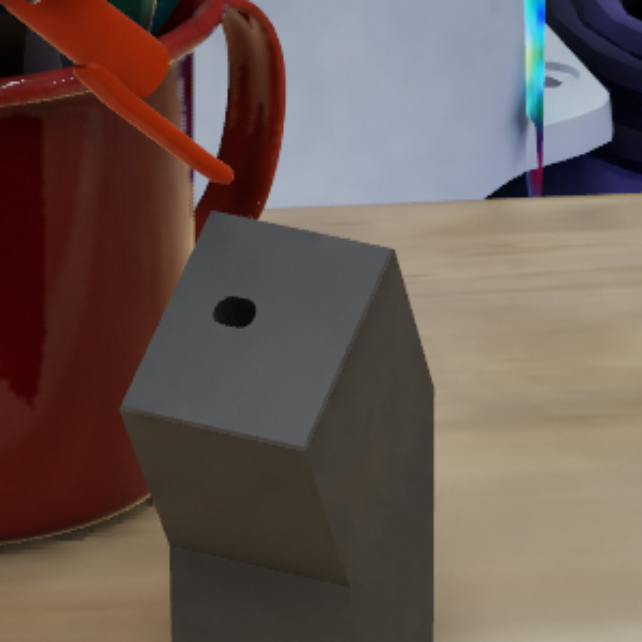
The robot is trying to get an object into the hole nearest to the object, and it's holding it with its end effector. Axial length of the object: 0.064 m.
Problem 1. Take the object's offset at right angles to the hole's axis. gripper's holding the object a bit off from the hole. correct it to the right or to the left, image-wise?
to the left
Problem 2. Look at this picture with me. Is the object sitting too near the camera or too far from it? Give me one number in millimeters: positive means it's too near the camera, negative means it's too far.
-5.9 mm
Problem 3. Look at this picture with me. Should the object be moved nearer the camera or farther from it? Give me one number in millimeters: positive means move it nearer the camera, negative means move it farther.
+5.9 mm
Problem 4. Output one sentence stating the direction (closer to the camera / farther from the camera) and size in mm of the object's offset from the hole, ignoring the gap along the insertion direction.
The object is 5.9 mm farther from the camera.
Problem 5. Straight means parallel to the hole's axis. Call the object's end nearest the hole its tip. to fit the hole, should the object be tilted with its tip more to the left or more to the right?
left
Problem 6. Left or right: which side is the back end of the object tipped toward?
Left
